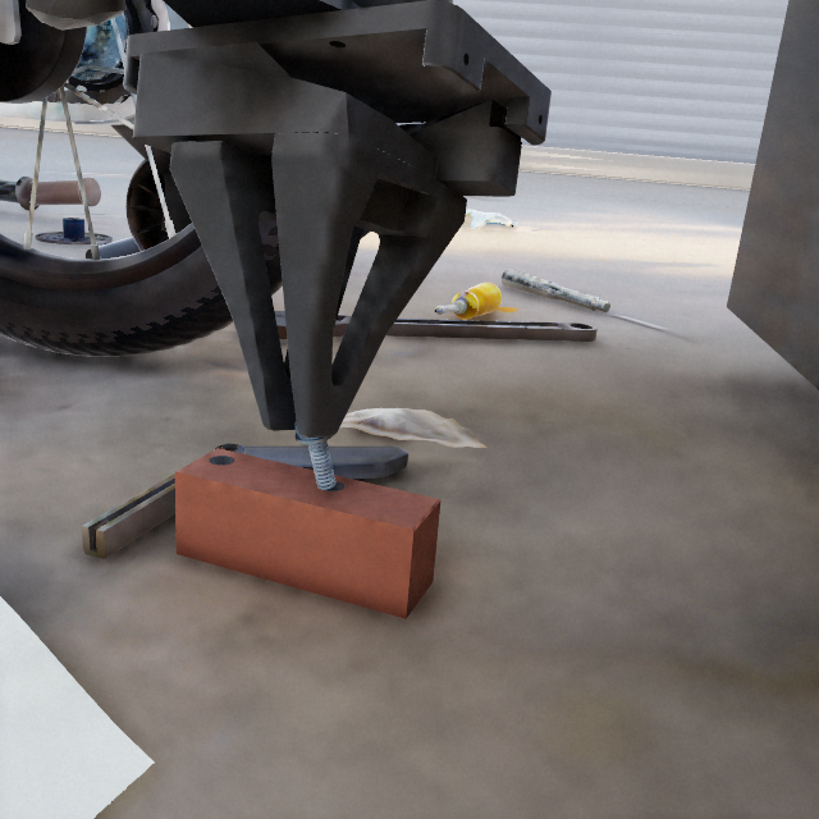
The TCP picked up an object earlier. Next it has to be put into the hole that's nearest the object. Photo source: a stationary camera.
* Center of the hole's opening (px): (331, 485)
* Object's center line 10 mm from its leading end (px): (320, 455)
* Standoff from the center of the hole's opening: 2.1 mm
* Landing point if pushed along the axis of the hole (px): (326, 491)
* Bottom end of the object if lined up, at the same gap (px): (331, 479)
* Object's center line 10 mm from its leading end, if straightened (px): (328, 453)
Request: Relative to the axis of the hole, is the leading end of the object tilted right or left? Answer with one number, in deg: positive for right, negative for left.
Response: 13
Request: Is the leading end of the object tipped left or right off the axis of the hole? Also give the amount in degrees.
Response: Right, 13 deg
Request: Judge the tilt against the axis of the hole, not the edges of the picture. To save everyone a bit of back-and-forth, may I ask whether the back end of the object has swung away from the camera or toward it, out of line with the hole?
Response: Toward
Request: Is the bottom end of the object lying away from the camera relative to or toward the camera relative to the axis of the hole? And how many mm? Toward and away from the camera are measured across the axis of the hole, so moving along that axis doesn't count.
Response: Toward, 3.8 mm
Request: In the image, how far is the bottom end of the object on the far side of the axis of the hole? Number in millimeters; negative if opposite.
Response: -3.8
